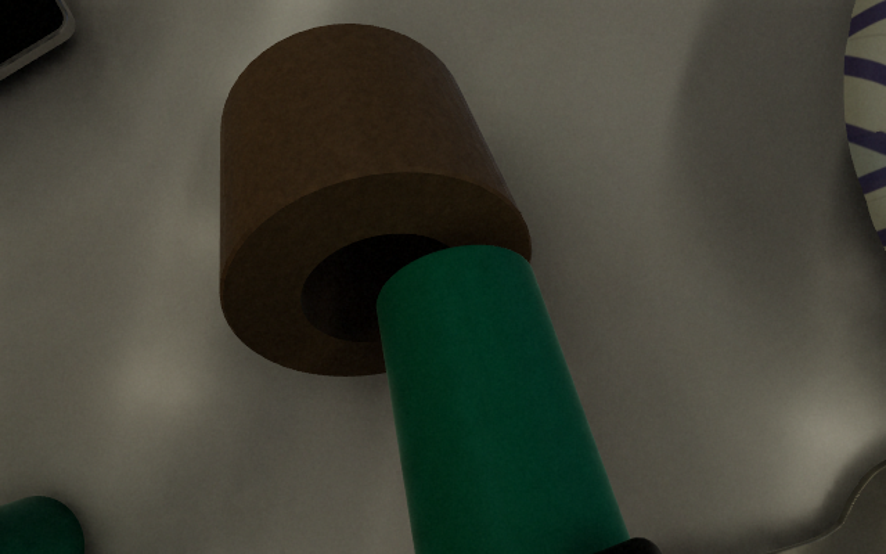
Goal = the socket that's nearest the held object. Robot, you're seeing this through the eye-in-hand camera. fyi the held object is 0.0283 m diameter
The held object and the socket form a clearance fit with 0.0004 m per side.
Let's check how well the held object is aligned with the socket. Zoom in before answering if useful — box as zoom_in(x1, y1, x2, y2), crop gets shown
zoom_in(180, 64, 670, 554)
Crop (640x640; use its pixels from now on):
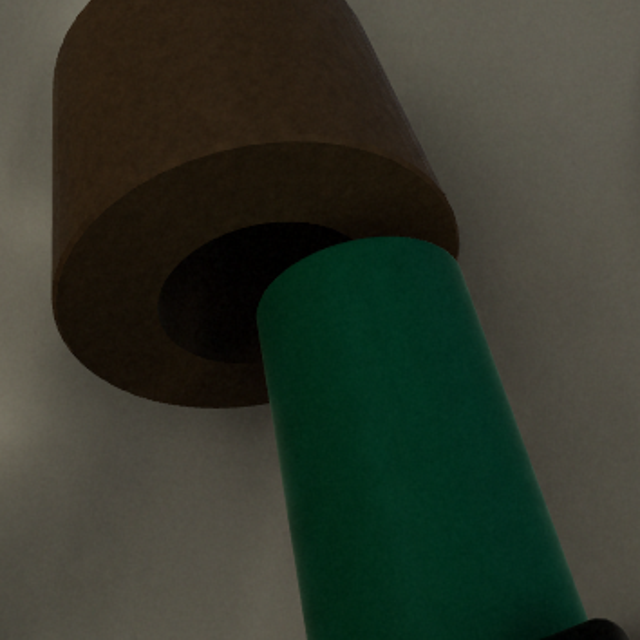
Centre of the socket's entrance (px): (268, 299)
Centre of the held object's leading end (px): (360, 301)
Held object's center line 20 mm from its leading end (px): (395, 437)
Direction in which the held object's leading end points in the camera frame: [-0.20, -0.80, 0.56]
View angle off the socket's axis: 52°
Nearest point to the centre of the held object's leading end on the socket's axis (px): (272, 317)
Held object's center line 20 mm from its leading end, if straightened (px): (403, 430)
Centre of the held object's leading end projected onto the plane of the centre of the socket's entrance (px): (354, 284)
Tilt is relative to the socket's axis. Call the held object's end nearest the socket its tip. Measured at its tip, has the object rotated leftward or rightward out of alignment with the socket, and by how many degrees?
Rightward, 3°
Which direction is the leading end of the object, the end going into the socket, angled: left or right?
right
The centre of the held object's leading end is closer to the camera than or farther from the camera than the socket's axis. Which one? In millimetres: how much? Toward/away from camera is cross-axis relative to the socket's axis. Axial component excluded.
2 mm farther
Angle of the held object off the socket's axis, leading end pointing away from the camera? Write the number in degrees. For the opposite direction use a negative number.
-4
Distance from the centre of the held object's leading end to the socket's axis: 12 mm
